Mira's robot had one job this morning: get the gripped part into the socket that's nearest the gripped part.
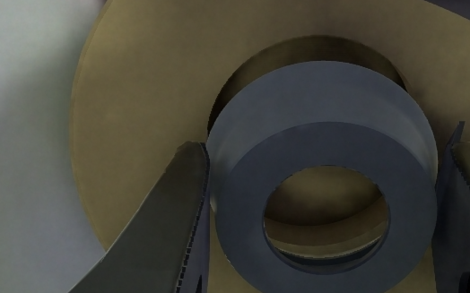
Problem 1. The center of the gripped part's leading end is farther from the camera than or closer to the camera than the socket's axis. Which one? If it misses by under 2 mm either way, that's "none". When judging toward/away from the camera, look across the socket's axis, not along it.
none
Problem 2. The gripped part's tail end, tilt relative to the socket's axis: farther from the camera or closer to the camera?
Farther
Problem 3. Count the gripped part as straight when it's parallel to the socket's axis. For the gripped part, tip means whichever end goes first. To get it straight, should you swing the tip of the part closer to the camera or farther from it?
farther
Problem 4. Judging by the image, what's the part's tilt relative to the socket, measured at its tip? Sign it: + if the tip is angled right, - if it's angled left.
6°
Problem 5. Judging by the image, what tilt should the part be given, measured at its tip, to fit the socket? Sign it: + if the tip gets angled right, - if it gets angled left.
-6°
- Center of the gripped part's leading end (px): (320,169)
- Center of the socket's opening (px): (316,145)
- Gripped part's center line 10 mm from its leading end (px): (323,202)
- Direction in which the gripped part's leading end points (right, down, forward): [-0.01, -0.46, 0.89]
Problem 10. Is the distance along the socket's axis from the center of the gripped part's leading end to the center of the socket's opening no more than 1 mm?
No
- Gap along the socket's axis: 11.7 mm
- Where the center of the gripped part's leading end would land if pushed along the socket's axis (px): (312,148)
